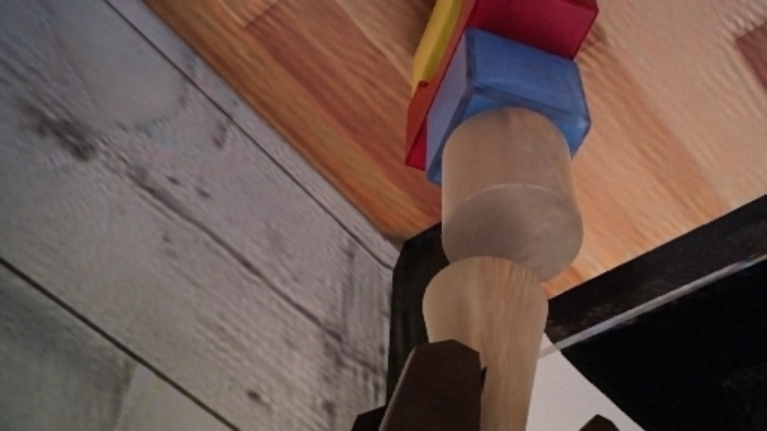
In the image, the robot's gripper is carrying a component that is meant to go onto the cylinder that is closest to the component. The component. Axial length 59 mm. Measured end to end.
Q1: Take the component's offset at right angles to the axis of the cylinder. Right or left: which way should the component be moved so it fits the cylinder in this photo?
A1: right
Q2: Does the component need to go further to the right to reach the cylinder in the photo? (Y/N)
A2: Y
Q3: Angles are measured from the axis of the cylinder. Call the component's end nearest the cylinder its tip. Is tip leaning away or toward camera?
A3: away
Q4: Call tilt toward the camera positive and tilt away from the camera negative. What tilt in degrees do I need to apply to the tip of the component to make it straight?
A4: +8°
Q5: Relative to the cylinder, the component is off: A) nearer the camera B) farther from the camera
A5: B
